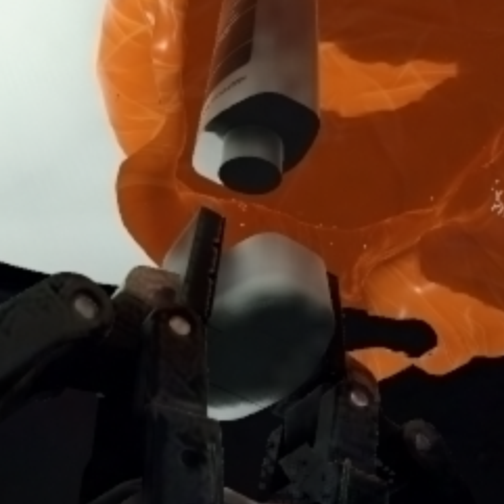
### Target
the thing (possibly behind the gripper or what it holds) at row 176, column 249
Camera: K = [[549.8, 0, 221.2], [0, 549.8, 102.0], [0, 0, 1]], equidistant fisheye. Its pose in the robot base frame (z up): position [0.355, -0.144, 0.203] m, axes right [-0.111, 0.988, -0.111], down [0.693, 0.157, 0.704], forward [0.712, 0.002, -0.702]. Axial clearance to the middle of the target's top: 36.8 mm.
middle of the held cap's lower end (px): [246, 305]
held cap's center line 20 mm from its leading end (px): [245, 361]

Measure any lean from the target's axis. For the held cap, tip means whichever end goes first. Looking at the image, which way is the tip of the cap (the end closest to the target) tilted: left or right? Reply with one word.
left

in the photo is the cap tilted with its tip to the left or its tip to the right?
left

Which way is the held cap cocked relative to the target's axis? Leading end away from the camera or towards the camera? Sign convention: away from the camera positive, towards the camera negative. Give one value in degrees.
26.2

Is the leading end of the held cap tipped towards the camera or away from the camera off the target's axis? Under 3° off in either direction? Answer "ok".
away

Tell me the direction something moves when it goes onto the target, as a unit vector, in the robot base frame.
[0.00, 0.00, -1.00]

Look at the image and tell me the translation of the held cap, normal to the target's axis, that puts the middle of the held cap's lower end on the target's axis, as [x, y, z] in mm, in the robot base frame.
[-5.0, -3.0, 0.0]

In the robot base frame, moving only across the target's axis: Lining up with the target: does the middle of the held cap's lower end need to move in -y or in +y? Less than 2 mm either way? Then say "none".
-y

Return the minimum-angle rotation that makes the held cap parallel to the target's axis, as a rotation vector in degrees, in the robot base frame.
[0, 26, 0]

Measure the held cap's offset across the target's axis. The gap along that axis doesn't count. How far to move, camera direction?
5.3 mm toward the camera.

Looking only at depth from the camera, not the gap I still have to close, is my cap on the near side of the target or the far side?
It's on the far side.

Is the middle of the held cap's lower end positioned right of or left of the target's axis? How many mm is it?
right, 2.5 mm
